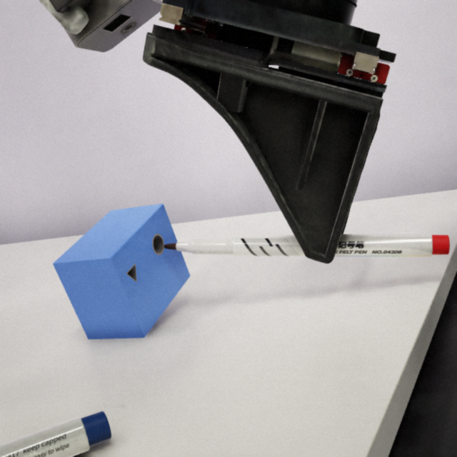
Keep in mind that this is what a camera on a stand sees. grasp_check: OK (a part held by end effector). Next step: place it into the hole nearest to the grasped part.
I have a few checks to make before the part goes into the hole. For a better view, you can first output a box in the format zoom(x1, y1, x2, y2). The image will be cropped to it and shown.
zoom(140, 190, 240, 290)
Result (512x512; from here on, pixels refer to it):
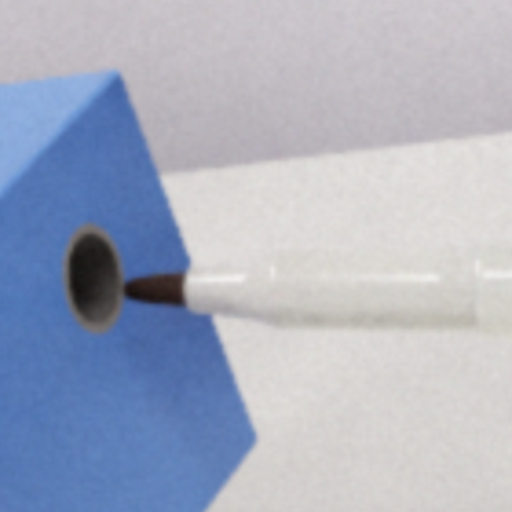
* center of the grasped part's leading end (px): (123, 289)
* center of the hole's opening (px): (94, 278)
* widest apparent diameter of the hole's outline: 92 px
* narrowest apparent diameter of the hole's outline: 50 px
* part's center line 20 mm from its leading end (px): (321, 288)
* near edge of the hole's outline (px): (68, 281)
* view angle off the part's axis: 72.3°
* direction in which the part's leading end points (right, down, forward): [-0.98, 0.01, 0.21]
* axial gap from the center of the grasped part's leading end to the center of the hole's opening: 2.6 mm
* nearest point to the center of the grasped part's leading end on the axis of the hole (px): (116, 276)
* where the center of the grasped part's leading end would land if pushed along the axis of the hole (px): (101, 291)

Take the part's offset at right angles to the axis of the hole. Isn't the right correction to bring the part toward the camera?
Yes

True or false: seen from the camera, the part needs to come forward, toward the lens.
True

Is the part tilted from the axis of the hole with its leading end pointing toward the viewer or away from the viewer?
toward

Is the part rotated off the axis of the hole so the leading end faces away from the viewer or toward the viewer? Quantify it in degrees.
toward, 14.8°

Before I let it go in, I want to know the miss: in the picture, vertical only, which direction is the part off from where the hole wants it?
Down

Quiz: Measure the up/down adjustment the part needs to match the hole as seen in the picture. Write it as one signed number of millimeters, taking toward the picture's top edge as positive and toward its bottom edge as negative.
+1.3 mm
